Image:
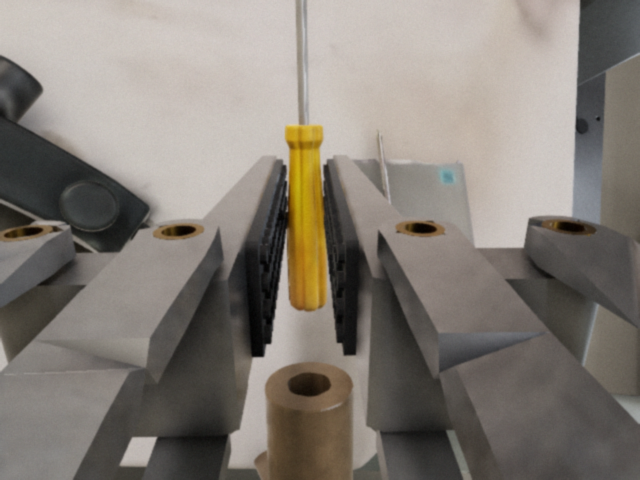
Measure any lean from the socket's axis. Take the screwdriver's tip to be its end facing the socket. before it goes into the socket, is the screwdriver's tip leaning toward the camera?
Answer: no
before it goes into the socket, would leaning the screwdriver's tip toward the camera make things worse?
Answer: no
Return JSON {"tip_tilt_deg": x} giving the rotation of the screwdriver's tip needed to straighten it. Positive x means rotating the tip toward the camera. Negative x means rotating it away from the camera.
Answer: {"tip_tilt_deg": 5}
